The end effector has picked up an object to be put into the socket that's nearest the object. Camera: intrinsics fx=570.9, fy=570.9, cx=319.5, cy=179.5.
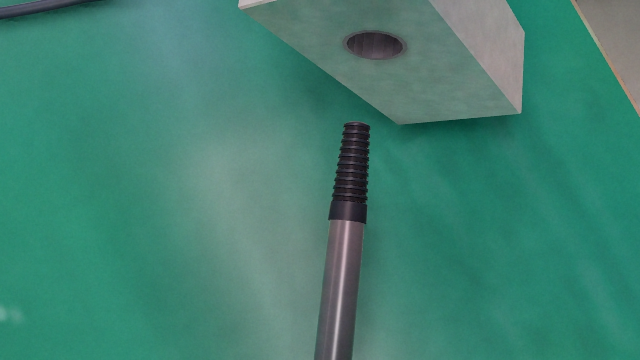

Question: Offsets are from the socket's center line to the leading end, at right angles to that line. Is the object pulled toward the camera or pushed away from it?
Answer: pushed
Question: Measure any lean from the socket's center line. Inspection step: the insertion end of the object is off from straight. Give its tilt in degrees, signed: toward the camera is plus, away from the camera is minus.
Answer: 5°
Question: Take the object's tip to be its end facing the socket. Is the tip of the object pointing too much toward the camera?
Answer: Yes
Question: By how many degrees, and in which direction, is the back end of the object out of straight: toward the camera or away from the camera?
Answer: 5°, away from the camera
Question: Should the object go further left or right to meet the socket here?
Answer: right
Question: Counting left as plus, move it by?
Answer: -2.8 mm
